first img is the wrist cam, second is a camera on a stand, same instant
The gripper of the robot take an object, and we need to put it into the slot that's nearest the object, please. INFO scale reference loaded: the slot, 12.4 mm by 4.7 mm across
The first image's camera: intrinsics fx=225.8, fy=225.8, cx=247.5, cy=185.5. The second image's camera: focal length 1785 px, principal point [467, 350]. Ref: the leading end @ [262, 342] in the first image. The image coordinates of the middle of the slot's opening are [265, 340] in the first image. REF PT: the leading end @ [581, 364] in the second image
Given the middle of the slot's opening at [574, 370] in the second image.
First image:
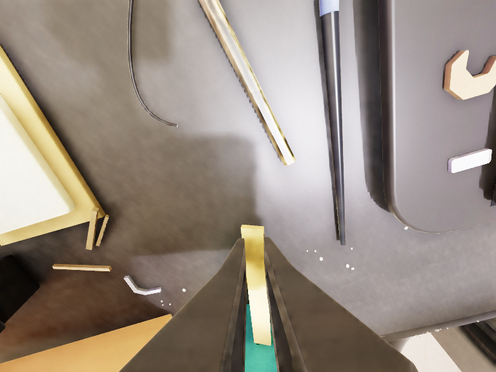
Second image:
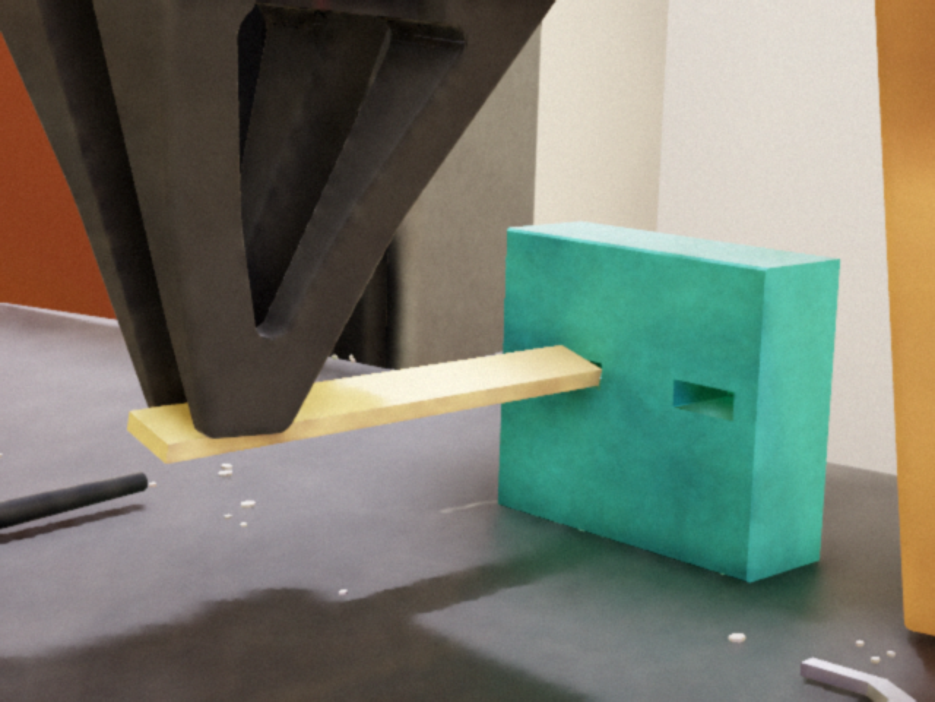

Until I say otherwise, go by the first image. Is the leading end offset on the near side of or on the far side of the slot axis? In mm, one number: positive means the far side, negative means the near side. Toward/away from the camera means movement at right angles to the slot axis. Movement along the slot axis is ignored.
-1.5
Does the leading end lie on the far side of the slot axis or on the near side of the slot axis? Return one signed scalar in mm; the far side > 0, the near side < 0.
-1.5
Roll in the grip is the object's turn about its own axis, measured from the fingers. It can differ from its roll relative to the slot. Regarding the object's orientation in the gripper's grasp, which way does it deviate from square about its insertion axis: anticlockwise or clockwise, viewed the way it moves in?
Clockwise
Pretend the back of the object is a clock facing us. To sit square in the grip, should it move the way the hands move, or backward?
It should move backward, 11°.
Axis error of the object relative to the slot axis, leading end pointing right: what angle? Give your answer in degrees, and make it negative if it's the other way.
-1
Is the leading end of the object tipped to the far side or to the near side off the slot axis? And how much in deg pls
0°
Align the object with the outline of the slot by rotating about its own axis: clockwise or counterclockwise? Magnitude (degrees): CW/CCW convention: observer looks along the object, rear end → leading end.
counterclockwise, 14°
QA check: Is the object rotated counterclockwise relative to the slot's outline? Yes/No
No
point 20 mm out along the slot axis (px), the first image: [263, 319]
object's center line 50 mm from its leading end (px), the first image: [258, 284]
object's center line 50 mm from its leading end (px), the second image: [354, 401]
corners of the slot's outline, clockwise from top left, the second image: [549, 351], [601, 363], [600, 390], [547, 378]
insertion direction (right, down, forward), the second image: [0.72, -0.11, 0.68]
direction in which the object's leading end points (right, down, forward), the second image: [0.73, -0.11, 0.67]
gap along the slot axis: 0.6 mm
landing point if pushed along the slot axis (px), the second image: [583, 364]
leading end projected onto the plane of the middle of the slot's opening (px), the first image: [262, 342]
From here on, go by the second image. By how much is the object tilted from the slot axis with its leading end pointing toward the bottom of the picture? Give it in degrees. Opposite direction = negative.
0
